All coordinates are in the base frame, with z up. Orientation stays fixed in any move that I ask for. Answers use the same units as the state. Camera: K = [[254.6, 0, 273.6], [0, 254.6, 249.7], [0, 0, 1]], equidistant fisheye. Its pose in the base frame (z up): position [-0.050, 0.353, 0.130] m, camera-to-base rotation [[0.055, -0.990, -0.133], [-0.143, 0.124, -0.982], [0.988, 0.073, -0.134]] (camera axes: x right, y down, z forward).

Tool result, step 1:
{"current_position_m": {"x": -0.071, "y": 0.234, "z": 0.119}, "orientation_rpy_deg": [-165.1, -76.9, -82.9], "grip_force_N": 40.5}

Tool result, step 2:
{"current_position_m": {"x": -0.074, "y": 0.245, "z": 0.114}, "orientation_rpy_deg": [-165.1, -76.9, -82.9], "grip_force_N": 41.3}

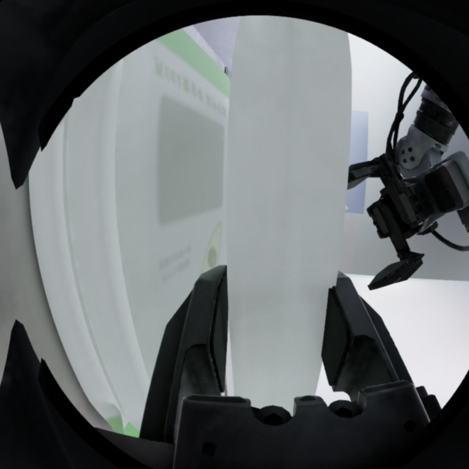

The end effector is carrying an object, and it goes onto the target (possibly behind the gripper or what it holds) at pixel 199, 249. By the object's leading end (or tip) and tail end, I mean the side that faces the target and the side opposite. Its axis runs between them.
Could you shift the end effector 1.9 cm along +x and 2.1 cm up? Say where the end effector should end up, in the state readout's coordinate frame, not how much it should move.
{"x": -0.055, "y": 0.245, "z": 0.135}
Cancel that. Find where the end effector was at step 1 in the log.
{"x": -0.071, "y": 0.234, "z": 0.119}
